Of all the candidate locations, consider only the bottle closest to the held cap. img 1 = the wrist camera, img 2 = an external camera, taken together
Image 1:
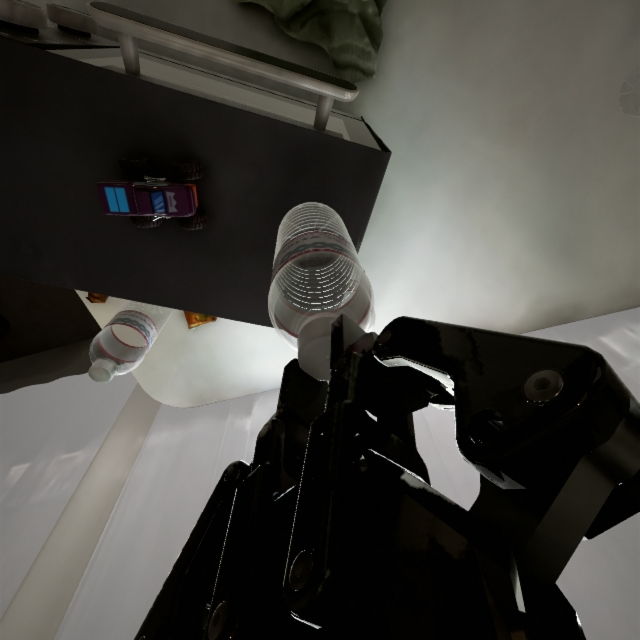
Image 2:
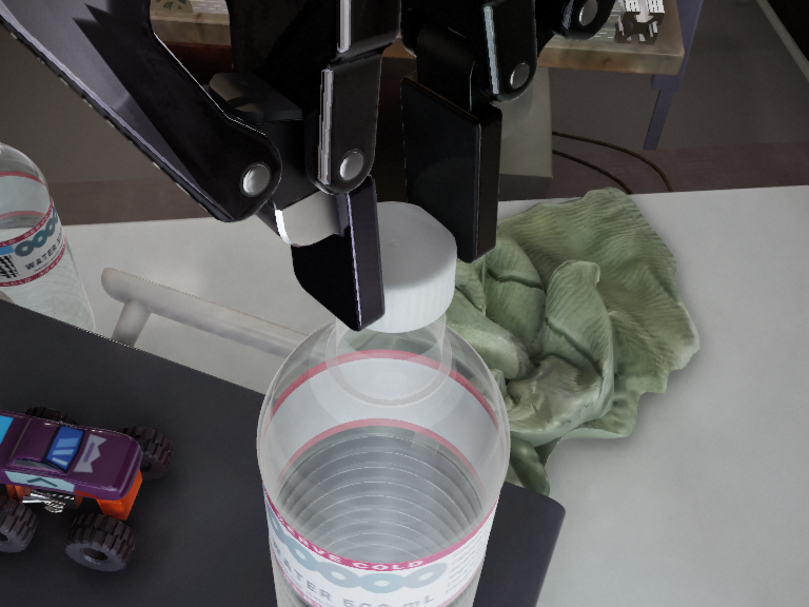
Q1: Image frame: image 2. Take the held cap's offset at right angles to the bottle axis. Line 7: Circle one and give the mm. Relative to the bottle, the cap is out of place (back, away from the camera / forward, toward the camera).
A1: Back, away from the camera, 7 mm
